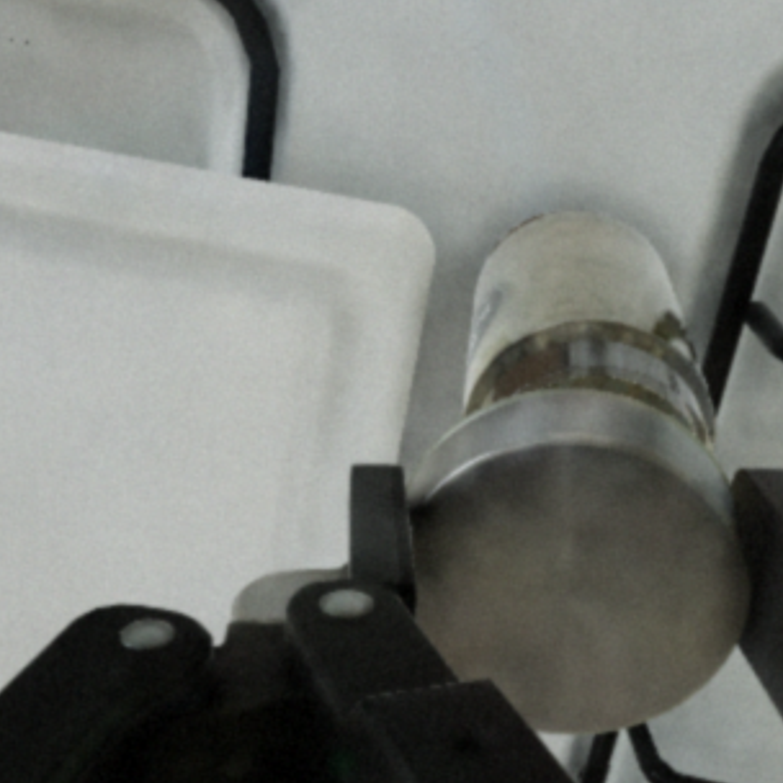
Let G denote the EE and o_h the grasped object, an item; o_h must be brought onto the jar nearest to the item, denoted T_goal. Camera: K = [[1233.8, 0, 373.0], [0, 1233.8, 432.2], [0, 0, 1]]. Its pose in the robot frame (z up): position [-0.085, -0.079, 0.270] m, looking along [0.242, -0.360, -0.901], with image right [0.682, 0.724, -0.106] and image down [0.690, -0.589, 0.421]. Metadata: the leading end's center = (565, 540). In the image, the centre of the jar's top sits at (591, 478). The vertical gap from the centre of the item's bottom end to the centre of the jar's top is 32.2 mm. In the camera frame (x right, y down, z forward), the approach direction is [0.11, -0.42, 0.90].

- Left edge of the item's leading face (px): (398, 552)
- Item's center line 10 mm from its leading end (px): (567, 580)
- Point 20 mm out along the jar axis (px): (599, 540)
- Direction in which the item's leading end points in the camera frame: [0.12, -0.44, 0.89]
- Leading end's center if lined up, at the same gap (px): (604, 585)
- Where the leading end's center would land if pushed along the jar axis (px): (558, 438)
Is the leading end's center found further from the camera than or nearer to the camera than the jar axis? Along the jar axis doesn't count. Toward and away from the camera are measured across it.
Nearer
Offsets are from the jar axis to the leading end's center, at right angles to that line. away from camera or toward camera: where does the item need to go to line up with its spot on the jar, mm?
away from camera, 7.5 mm
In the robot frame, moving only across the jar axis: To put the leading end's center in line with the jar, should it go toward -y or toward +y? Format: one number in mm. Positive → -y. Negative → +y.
0.4
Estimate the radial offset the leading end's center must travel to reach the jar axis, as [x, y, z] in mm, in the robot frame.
[8.8, -0.4, 0.0]
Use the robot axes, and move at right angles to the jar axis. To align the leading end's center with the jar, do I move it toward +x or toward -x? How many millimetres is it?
+x, 8.8 mm
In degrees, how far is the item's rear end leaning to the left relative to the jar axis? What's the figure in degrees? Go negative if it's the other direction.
1
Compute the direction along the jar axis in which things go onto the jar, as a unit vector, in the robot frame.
[0.00, 0.00, -1.00]
